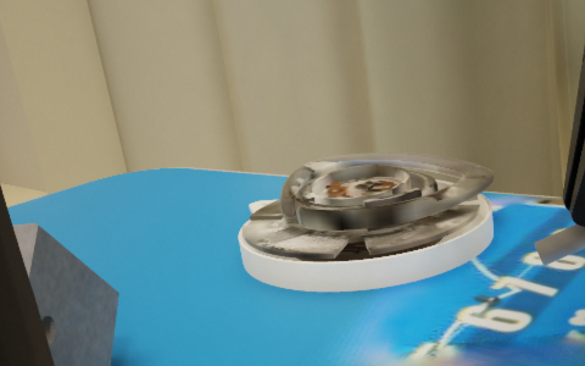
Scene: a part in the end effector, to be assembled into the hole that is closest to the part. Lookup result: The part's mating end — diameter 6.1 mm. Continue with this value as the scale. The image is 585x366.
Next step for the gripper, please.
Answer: Swing the part's tail end 19 deg toward the bottom of the picture and 10 deg further from the camera, pivoting on its leading end. Move the part 7.2 mm toward the bottom of the picture and 4.0 mm further from the camera. Then push it straight in.
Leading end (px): (538, 254)
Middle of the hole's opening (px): (48, 330)
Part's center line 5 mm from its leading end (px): (557, 246)
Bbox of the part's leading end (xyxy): [533, 243, 544, 266]
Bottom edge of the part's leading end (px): (544, 266)
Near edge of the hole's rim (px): (40, 331)
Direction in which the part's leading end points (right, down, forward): [-0.90, 0.42, 0.13]
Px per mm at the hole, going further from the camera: 2.2
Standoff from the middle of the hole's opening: 121.3 mm
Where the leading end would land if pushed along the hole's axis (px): (37, 301)
